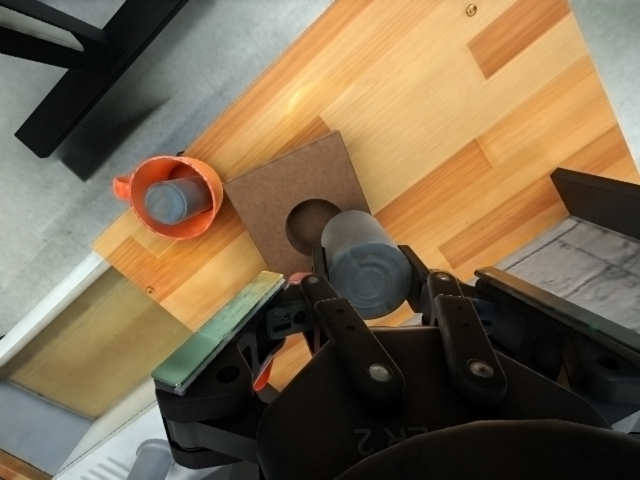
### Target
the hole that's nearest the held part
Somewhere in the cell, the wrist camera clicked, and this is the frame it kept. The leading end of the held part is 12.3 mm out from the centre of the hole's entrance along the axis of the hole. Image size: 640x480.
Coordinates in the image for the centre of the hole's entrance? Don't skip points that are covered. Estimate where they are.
(316, 228)
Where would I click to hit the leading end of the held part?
(352, 240)
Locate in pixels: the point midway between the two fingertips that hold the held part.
(359, 259)
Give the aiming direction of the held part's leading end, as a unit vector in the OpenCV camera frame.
[-0.04, -0.35, 0.94]
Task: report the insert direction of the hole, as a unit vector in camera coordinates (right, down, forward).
[-0.02, -0.37, 0.93]
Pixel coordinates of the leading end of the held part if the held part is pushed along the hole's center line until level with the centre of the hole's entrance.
(350, 234)
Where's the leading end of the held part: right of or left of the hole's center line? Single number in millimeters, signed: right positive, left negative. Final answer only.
23.7
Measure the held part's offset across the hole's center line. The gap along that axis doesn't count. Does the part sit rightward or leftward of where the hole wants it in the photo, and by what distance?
Rightward, 23.7 mm
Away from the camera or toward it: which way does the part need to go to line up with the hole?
toward
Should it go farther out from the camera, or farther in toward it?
Farther in toward the camera, 8.8 mm.
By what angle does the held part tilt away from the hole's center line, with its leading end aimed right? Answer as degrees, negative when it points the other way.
-1
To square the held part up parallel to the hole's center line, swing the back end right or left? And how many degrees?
Left, 1 deg
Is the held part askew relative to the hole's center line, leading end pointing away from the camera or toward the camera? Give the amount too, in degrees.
Away, 1 deg
